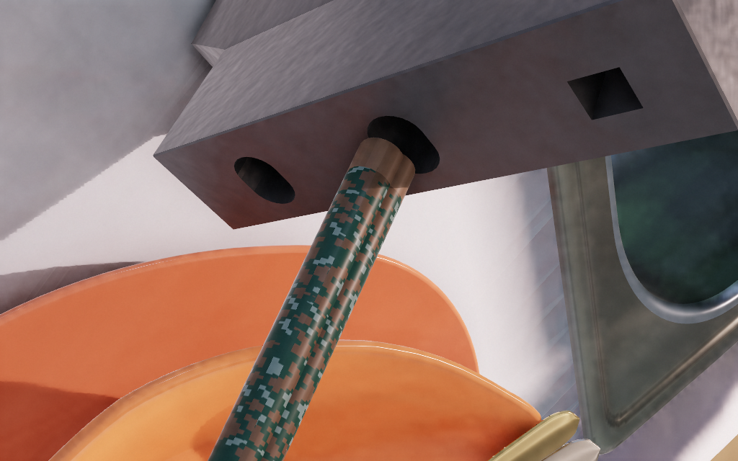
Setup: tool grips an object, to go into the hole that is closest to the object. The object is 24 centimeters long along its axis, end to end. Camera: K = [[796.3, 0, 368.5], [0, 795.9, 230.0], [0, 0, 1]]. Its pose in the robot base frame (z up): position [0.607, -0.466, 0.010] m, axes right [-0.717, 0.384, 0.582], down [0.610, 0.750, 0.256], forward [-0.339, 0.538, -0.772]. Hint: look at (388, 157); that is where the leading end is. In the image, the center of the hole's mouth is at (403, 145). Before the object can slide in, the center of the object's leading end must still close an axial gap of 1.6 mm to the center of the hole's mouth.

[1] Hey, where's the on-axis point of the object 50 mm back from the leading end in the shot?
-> (288, 368)

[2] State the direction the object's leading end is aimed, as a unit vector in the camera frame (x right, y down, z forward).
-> [0.36, -0.78, 0.51]

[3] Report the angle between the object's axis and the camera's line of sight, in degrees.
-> 54°

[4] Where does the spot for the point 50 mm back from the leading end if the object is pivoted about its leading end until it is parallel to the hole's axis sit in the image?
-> (289, 367)

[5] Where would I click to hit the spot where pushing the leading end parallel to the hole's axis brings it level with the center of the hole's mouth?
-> (391, 151)

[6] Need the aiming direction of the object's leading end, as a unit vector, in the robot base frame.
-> [-0.91, -0.18, -0.38]

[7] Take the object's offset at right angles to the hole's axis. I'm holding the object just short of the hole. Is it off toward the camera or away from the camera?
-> It's off away from the camera.

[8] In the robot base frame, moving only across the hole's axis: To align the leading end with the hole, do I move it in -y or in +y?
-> -y

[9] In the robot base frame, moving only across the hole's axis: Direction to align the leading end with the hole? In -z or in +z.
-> +z
